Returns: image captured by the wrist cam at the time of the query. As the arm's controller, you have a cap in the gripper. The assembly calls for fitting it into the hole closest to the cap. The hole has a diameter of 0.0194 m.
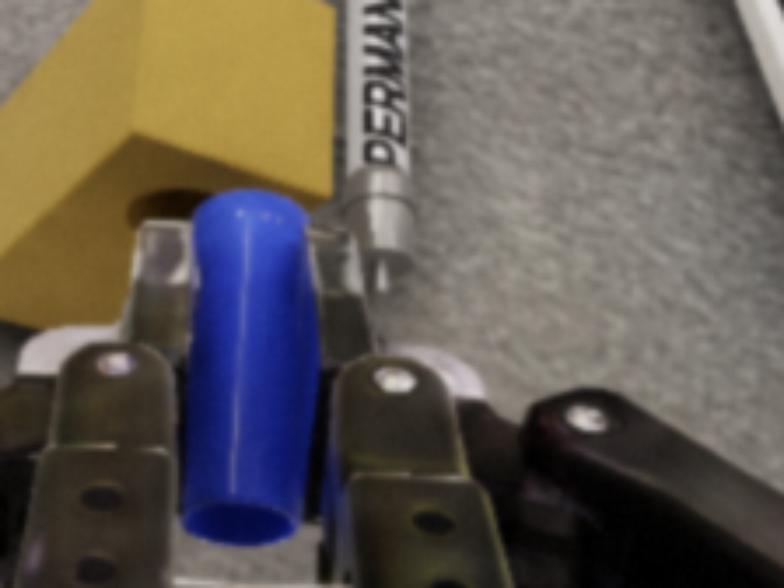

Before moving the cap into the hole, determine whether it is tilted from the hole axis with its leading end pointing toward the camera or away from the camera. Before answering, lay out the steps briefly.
If it were straight, the cap would be seen about 62° from end-on
It's seen about 56° from end-on
Its rear end leans 62 - 56 = 6° toward the camera, so its leading end points away from the camera
So: away

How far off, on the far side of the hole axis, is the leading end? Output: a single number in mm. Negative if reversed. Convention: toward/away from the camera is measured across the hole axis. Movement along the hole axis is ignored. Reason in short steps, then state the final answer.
Leading end at (250, 221), hole at (186, 219)
Gap along the axis ≈ 9.7 mm
Pushed straight in, it lands at (253, 162)
Its miss has a component of 60.1 px toward the camera
Scale that way ≈ 3.2 px/mm
Offset = 60.1 / 3.2 = 18.8 mm
So: -18.8
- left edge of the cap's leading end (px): (190, 218)
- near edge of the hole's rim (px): (186, 189)
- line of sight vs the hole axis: 62°
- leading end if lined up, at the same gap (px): (182, 274)
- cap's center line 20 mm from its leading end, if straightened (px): (244, 352)
